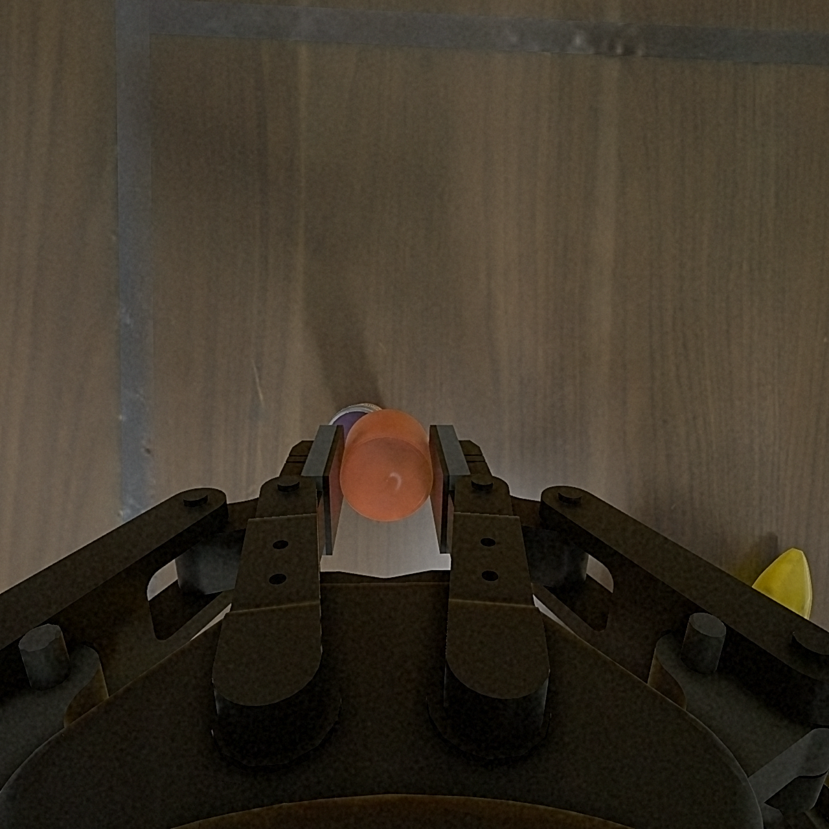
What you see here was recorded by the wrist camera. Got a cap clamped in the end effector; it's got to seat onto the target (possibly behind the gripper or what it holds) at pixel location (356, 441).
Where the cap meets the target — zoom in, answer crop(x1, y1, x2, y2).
crop(310, 320, 530, 540)
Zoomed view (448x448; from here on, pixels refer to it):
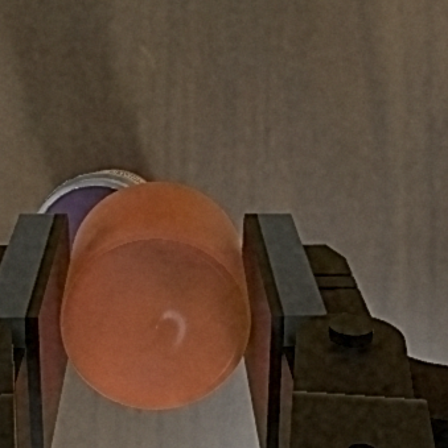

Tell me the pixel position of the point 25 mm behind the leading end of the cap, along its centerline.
(155, 327)

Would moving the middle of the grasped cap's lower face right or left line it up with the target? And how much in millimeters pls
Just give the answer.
Left, 12 mm

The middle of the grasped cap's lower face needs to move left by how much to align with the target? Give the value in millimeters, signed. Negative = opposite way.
12

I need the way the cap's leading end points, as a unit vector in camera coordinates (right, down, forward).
[-0.04, -0.29, 0.96]

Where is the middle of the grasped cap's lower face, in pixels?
(157, 263)

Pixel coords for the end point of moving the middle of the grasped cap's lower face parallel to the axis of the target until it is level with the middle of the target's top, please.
(157, 247)

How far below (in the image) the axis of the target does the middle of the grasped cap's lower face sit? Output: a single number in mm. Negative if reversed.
0

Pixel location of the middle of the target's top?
(94, 246)

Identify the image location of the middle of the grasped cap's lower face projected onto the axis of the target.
(84, 261)

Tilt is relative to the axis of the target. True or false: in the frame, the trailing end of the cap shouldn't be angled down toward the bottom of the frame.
True

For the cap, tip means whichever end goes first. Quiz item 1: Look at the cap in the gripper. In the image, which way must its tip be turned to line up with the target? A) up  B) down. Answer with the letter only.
B

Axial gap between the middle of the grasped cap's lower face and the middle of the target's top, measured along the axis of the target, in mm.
Can't tell exactly from nearly end-on: roughly 12 to 33 mm. A side view would settle it.
